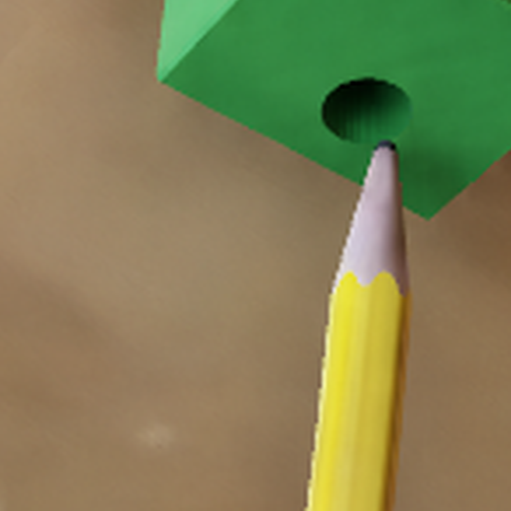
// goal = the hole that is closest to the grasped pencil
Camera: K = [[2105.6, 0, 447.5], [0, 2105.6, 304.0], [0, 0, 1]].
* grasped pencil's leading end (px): [387, 141]
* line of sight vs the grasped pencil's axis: 56°
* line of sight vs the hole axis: 45°
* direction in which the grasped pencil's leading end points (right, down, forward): [0.08, -0.86, 0.50]
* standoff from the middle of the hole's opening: 1.7 mm
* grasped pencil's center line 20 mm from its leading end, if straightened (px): [384, 310]
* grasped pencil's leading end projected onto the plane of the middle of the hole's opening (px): [387, 127]
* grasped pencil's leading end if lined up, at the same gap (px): [366, 125]
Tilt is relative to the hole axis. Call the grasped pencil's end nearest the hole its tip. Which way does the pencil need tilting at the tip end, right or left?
Left
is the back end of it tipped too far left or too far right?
left
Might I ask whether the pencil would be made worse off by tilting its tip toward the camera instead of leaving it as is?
Yes
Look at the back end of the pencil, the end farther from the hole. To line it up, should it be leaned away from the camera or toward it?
Toward it
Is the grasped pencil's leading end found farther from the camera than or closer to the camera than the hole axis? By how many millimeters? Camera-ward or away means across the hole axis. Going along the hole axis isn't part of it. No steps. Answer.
2.0 mm farther
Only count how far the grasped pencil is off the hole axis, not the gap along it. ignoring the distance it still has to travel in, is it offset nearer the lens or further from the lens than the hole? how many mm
further from the lens, 2.0 mm
